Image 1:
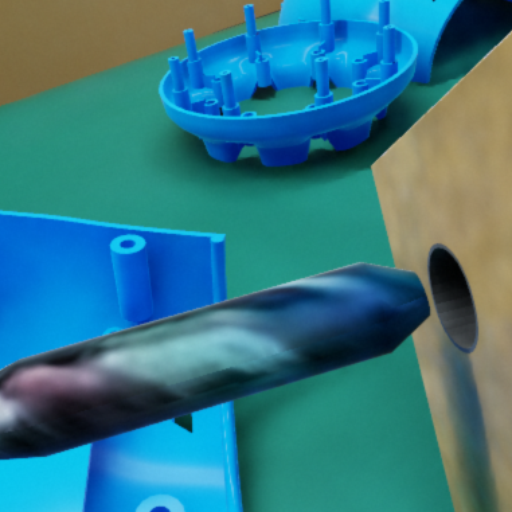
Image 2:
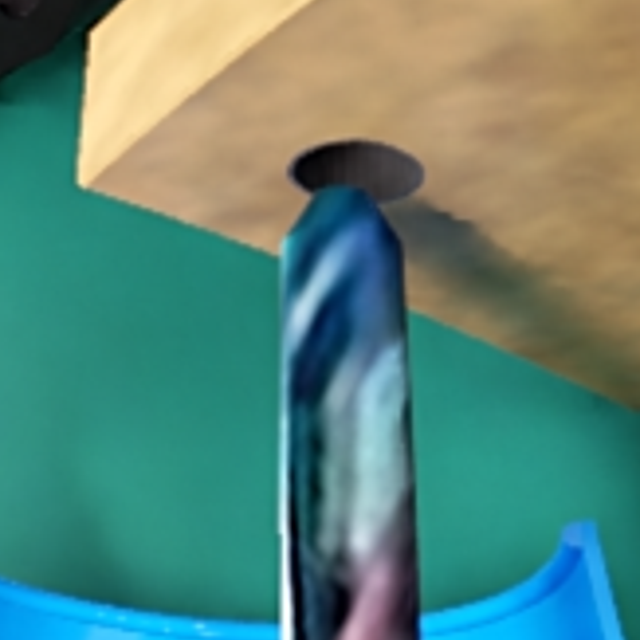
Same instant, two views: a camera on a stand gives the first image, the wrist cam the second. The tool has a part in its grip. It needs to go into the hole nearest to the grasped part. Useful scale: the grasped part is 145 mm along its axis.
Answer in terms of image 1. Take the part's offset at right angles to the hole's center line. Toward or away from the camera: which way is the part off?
Away from the camera
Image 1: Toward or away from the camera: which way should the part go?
Toward the camera
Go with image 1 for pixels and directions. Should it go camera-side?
Yes.
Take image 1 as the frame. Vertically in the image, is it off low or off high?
High
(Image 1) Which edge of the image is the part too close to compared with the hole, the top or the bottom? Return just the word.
top
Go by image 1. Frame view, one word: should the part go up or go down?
down
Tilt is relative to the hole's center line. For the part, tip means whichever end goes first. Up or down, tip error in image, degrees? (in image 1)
Up 2.5°
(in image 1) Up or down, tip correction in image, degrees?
Down 2.5°
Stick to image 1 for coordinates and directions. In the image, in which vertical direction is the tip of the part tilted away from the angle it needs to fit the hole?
Up
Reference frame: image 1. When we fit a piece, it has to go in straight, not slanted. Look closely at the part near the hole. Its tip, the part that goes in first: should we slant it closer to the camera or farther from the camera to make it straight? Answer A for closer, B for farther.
B
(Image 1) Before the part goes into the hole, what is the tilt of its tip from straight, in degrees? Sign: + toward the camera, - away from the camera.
+3.2°
